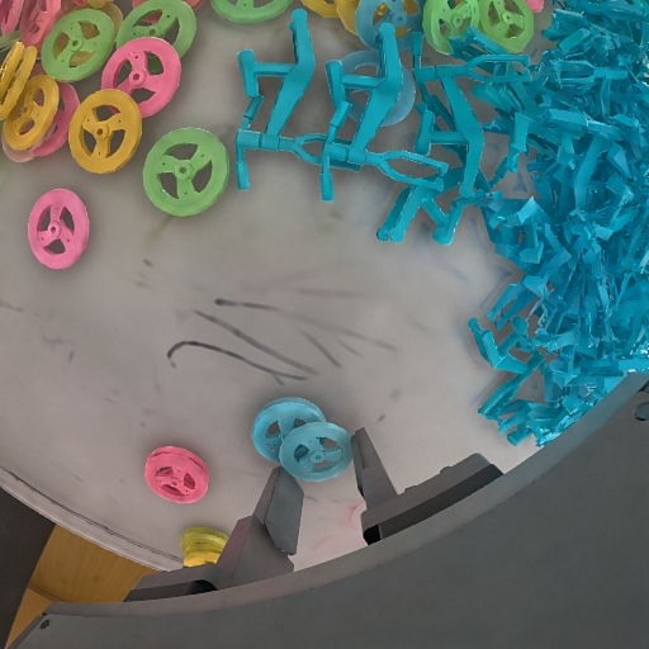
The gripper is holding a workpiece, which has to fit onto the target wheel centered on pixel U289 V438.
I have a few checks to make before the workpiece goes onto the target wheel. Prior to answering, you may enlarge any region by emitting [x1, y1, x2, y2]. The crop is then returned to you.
[220, 360, 410, 550]
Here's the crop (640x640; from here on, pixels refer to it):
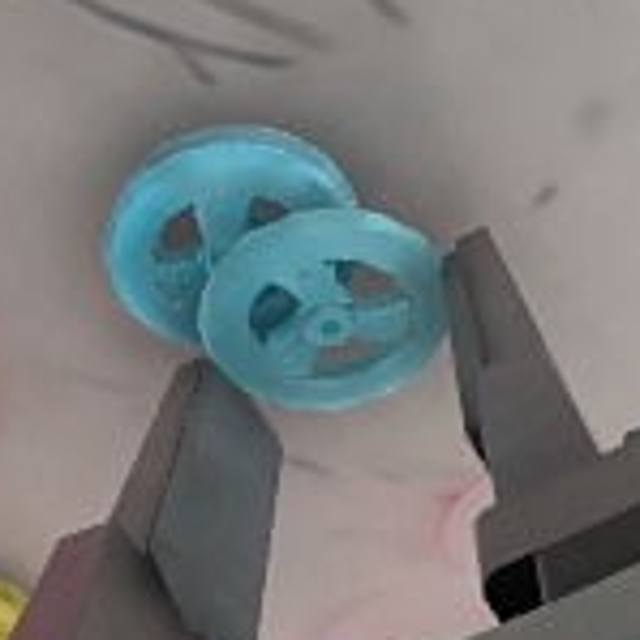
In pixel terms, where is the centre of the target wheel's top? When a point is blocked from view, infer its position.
[233, 265]
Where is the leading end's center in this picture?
[325, 301]
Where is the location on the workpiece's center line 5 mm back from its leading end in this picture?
[330, 328]
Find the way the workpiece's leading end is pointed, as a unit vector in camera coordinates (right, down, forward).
[-0.14, -0.32, 0.94]
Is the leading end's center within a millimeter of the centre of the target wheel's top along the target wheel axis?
yes
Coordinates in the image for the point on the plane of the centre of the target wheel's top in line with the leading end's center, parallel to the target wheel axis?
[325, 297]
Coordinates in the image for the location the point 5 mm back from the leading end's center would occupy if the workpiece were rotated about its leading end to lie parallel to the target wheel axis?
[331, 328]
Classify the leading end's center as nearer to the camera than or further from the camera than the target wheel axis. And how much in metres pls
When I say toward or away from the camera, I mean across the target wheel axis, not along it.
0.007 m further
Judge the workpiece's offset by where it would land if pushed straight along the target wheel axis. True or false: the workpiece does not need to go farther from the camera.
True
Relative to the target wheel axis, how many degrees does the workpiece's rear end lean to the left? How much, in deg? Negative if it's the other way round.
0
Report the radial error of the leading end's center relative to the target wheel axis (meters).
0.012
